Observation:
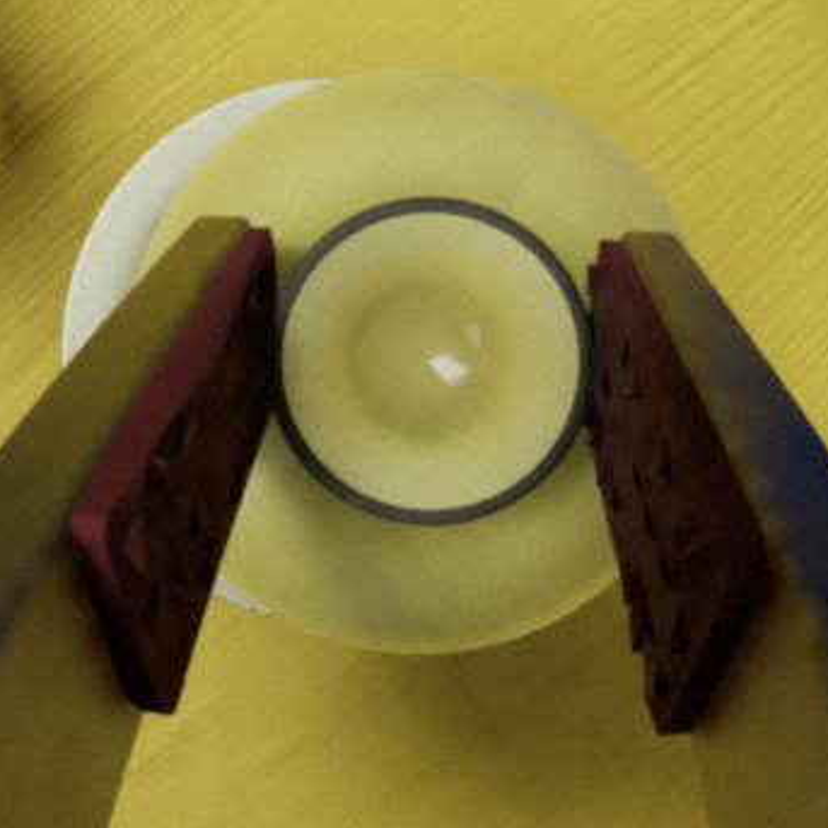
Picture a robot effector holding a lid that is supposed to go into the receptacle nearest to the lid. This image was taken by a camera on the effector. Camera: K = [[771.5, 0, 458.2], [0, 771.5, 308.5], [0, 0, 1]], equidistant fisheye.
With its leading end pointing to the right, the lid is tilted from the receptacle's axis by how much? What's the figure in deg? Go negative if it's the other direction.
0
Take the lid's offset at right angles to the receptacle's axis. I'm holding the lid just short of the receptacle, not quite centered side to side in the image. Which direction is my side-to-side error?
Rightward.
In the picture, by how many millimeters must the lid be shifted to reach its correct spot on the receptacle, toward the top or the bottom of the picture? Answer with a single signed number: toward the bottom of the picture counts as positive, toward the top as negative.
-2.1 mm
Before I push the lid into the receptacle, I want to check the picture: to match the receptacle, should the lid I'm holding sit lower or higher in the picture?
higher
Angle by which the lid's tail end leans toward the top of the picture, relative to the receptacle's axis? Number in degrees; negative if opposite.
0
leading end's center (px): (422, 360)
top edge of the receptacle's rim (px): (330, 83)
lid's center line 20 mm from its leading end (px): (427, 361)
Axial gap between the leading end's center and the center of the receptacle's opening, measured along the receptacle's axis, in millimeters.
Unclear when looking along the axis: about 16 to 30 mm. A look from the side would settle it.
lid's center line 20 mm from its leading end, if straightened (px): (427, 360)
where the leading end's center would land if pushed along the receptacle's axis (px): (417, 360)
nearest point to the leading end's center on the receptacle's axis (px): (301, 342)
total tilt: 0°
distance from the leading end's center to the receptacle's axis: 15.1 mm
